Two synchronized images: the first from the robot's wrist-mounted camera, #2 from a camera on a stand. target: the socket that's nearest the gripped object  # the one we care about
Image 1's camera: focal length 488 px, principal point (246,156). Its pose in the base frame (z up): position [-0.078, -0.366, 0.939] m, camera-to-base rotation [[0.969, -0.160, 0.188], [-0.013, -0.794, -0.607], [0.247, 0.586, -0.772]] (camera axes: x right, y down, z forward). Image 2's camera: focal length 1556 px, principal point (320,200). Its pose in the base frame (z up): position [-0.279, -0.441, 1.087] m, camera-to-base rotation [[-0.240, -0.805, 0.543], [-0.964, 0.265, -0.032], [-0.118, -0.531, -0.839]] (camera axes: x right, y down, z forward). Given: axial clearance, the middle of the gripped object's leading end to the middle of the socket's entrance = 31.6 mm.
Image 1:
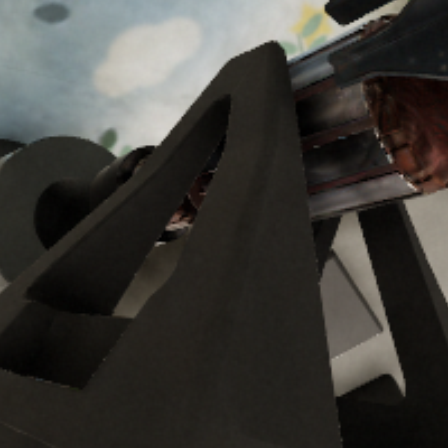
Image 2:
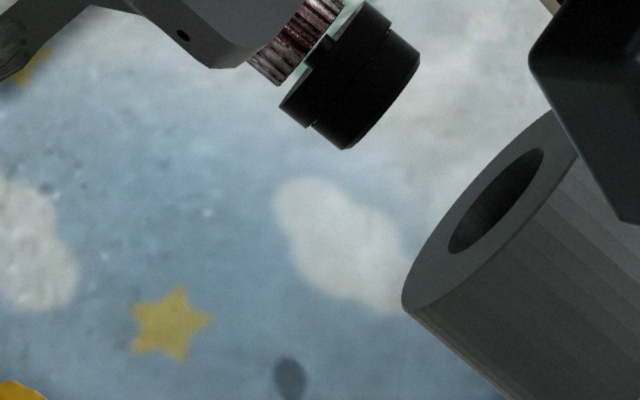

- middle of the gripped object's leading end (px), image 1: (125,204)
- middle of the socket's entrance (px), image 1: (75,218)
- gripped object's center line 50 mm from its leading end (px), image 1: (241,163)
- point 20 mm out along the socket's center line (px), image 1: (106,210)
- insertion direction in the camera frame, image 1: [-0.73, 0.22, 0.65]
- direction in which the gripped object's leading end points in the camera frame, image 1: [-0.73, 0.27, 0.63]
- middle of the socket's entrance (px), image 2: (495,200)
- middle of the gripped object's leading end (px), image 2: (384,105)
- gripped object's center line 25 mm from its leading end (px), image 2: (292,29)
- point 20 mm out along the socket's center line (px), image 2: (425,139)
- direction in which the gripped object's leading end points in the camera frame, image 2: [0.77, 0.62, 0.10]
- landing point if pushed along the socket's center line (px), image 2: (494,201)
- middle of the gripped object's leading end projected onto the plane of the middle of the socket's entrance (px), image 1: (74,218)
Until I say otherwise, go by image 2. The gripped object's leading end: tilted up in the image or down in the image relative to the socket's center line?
up
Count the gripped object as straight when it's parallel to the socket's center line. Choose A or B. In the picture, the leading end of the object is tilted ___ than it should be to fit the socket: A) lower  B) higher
B
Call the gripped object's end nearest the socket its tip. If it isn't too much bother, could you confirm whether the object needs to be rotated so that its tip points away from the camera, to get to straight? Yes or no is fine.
Yes
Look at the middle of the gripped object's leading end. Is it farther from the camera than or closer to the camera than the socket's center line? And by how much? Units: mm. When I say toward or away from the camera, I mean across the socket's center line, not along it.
closer, 0.3 mm
